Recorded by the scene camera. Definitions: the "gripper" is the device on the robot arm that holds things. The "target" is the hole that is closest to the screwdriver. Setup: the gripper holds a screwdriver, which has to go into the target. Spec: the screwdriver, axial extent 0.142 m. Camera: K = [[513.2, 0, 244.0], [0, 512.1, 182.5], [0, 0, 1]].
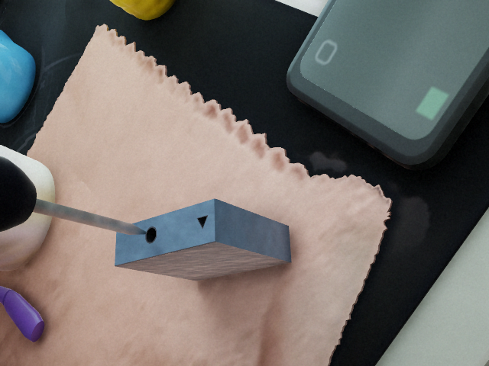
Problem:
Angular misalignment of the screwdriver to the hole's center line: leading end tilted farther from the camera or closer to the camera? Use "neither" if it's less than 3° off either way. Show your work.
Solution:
Leading end at (144, 232)
50 mm back along its center line: (24, 205)
If it were straight, that would be at (13, 199)
The difference has a component of 11.4 px closer to the camera
At about 1.73 px/mm, that's 11.4 / 1.73 = 6.6 mm
Its tail end leans asin(6.6 / 50) = 8° that way, so its leading end points farther from the camera
Final answer: Farther

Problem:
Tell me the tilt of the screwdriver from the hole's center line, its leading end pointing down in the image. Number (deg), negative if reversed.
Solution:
-1

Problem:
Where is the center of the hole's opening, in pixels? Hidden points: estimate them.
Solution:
(151, 235)

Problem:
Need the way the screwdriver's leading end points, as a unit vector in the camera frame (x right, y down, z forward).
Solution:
[0.51, 0.23, 0.83]

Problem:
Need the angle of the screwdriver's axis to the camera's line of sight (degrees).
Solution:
43°

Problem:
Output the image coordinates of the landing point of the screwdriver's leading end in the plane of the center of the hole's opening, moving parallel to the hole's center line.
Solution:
(151, 234)

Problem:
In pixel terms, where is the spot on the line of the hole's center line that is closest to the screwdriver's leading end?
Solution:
(144, 233)
